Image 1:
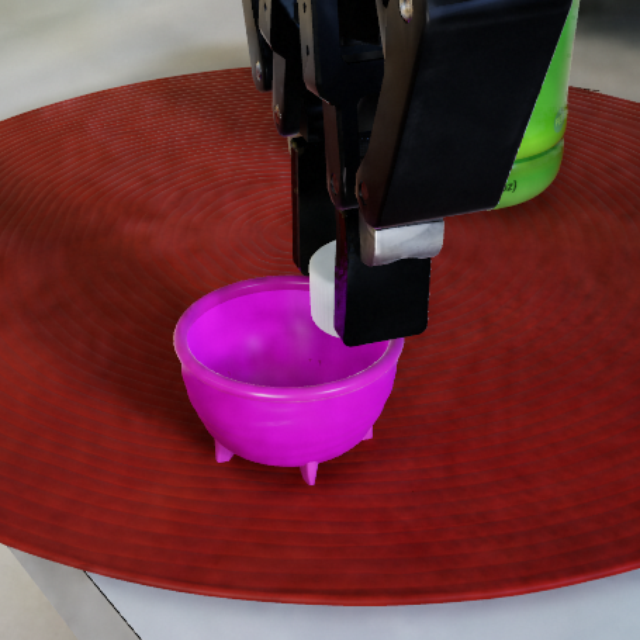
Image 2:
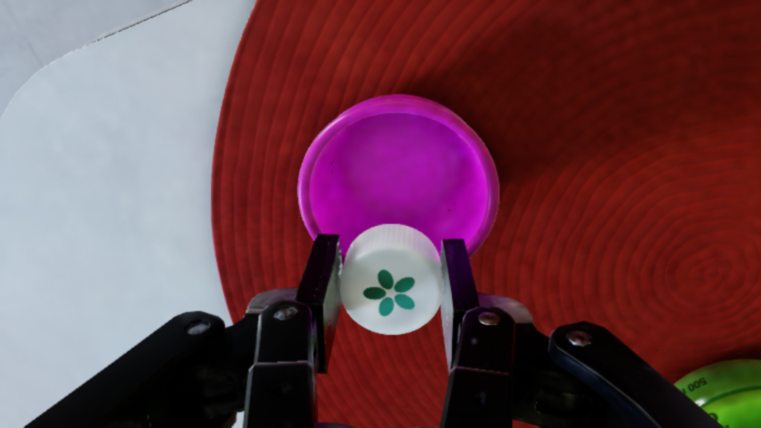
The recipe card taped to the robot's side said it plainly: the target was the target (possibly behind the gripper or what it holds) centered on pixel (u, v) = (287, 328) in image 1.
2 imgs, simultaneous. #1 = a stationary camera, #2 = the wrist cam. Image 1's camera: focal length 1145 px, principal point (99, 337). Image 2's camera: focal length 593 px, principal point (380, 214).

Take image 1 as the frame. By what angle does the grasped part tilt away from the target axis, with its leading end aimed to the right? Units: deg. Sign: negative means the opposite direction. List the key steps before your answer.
Leading end at (368, 312)
10 mm back along its center line: (367, 279)
If it were straight, that would be at (370, 279)
The difference has a component of 2.2 px to the left
At about 3.99 px/mm, that's 2.2 / 3.99 = 0.6 mm
Its rear end leans asin(0.6 / 10) = 3° that way, so its leading end points to the right
So: 3
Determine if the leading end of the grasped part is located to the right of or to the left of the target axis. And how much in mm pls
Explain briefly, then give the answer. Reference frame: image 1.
Leading end at (368, 312), target at (287, 328)
Gap along the axis ≈ 1.6 mm
Pushed straight in, it lands at (368, 317)
Its miss has a component of 81.2 px to the right
Scale that way ≈ 3.89 px/mm
Offset = 81.2 / 3.89 = 20.9 mm
So: right, 20.9 mm
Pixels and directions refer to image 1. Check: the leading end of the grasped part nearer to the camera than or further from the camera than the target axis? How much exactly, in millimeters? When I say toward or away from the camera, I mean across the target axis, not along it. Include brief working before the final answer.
Image 1: leading end at (368, 312), target at (287, 328)
Image 2: leading end at (392, 266), target at (397, 200)
Let g be the gap along the axis, d the offset away from image 1's camera, and s the offset to the right in image 1
s ≈ 20.9 mm
In image 1 it looks 3.9 mm out along the axis: 0.85 g + 0.52 d - 0.02 s = 3.9
In image 2 it looks -0.5 mm across the axis (right is positive): 0.96 d - 0.28 s = -0.5
Solving: g = 1.7 mm, d = 5.6 mm
So: further, 5.6 mm
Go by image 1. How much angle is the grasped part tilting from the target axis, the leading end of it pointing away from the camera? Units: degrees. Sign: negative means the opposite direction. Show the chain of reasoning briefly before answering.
Leading end at (368, 312)
10 mm back along its center line: (367, 279)
If it were straight, that would be at (370, 279)
The difference has a component of 0.3 px nearer to the camera
At about 1.9 px/mm, that's 0.3 / 1.9 = 0.2 mm
Its rear end leans asin(0.2 / 10) = 1° that way, so its leading end points further from the camera
So: 1
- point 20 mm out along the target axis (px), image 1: (286, 260)
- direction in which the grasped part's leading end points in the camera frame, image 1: [0.15, 0.84, 0.52]
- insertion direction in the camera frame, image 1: [0.09, 0.85, 0.52]
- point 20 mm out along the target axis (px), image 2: (395, 233)
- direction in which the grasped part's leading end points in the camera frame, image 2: [0.04, -0.40, 0.92]
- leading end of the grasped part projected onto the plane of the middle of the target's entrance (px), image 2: (392, 263)
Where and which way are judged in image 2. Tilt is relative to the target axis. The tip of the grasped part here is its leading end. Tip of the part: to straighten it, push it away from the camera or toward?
Toward
